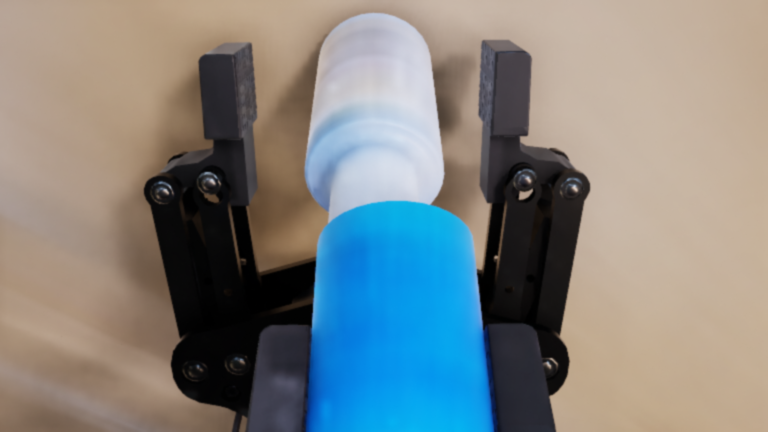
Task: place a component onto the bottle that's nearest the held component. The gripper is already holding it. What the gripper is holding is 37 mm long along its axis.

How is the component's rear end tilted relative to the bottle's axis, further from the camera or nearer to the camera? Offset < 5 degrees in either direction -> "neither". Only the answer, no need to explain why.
further

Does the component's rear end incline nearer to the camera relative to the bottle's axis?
no

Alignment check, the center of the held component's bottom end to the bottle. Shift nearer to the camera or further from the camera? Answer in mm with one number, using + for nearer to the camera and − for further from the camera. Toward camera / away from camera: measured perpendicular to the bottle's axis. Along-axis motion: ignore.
-0.2
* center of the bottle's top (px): [374, 238]
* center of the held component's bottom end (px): [395, 249]
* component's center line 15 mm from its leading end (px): [397, 330]
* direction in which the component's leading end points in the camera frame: [-0.01, -0.80, 0.61]
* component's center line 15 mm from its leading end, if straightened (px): [397, 320]
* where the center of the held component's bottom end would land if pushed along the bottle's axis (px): [395, 236]
